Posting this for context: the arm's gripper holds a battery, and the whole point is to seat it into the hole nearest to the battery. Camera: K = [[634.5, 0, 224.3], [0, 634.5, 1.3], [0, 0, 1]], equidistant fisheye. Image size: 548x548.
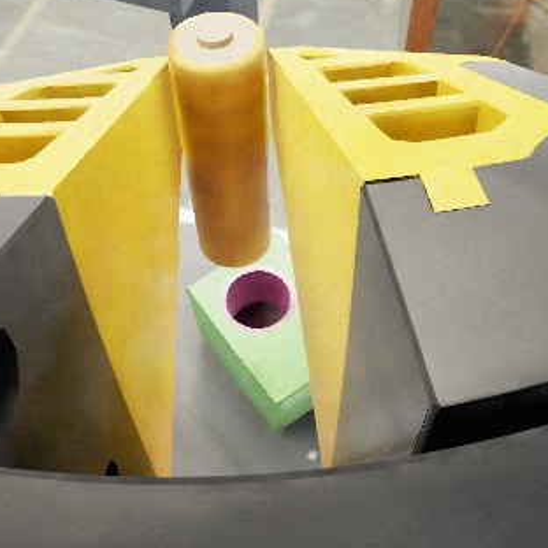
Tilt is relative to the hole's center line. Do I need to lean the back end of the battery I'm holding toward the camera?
Yes.

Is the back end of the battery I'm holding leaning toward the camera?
No.

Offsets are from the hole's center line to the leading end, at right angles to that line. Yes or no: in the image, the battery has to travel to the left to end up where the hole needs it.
No

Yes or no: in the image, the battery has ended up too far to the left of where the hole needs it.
Yes
